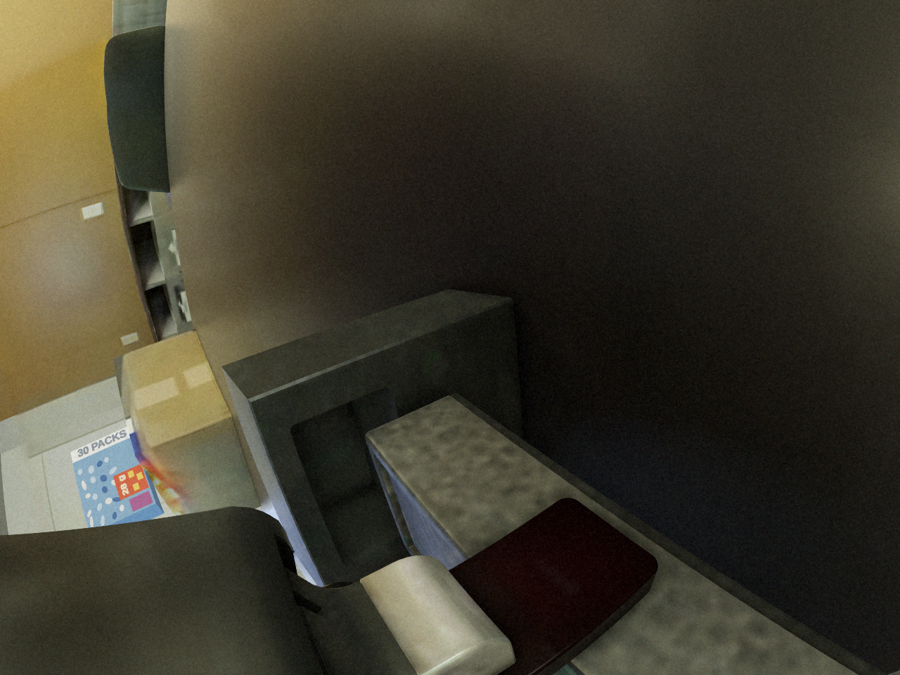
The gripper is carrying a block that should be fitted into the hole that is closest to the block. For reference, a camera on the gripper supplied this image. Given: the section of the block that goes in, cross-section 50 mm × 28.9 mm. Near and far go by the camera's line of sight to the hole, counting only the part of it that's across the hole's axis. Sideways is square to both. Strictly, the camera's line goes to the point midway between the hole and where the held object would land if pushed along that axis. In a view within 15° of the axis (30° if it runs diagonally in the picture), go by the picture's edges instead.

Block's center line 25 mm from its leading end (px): (473, 524)
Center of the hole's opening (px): (364, 483)
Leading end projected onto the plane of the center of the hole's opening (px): (415, 468)
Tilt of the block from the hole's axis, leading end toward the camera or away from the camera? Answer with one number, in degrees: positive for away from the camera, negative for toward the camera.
1
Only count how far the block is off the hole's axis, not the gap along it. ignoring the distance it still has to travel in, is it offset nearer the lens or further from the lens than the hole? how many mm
further from the lens, 12.5 mm
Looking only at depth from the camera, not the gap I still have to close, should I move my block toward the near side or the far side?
Toward the near side.
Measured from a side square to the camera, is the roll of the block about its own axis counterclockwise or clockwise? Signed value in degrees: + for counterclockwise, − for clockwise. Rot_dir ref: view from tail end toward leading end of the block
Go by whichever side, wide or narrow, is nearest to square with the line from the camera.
-21
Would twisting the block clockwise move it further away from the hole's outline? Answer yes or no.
No
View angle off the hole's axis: 41°
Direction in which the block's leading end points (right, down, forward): [-0.53, -0.29, 0.80]
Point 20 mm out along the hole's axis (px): (404, 516)
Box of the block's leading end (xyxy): [361, 388, 474, 546]
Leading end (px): (426, 475)
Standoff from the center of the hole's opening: 5.5 mm
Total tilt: 10°
